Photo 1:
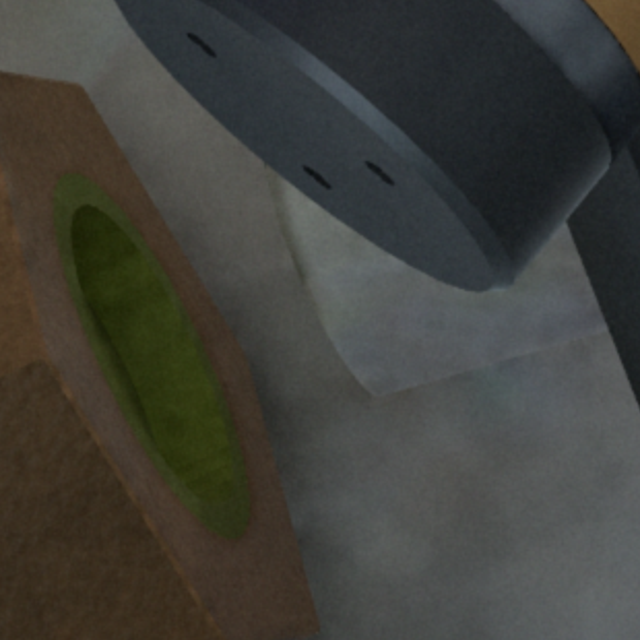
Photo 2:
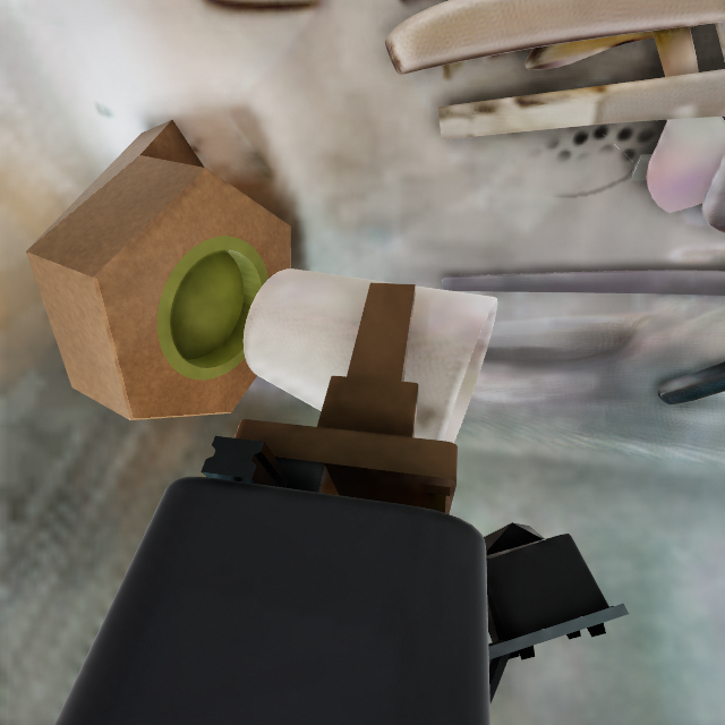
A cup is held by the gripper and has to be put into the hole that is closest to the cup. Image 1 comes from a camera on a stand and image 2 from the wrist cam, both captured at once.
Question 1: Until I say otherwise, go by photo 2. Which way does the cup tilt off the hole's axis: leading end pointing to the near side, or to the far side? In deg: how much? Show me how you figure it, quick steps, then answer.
If it were straight, the cup would be seen about 55° from end-on
It's seen about 58° from end-on
Its rear end leans 58 - 55 = 3° to the far side, so its leading end points to the near side
Answer: 3° to the near side
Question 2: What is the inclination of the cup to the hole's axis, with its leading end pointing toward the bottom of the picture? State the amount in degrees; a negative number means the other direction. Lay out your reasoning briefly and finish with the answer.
Leading end at (279, 323)
50 mm back along its center line: (396, 363)
If it were straight, that would be at (393, 364)
The difference has a component of 2.2 px toward the top of the picture
At about 2.86 px/mm, that's 2.2 / 2.86 = 0.8 mm
Its rear end leans asin(0.8 / 50) = 1° that way, so its leading end points toward the bottom of the picture
Answer: 1
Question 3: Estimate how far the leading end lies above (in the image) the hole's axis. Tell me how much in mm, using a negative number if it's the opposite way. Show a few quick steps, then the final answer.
Leading end at (279, 323), hole at (221, 311)
Gap along the axis ≈ 29.5 mm
Pushed straight in, it lands at (223, 303)
Its miss has a component of 7.4 px toward the top of the picture
Scale that way ≈ 2.38 px/mm
Offset = 7.4 / 2.38 = 3.1 mm
Answer: 3.1
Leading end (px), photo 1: (323, 264)
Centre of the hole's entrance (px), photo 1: (152, 354)
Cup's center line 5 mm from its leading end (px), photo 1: (353, 251)
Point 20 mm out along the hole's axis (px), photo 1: (268, 300)
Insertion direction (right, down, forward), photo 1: [-0.88, 0.41, 0.25]
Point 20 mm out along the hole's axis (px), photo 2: (258, 324)
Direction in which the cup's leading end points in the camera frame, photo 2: [-0.89, -0.31, 0.33]
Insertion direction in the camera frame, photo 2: [-0.87, -0.32, 0.38]
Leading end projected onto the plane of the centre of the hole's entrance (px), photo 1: (153, 345)
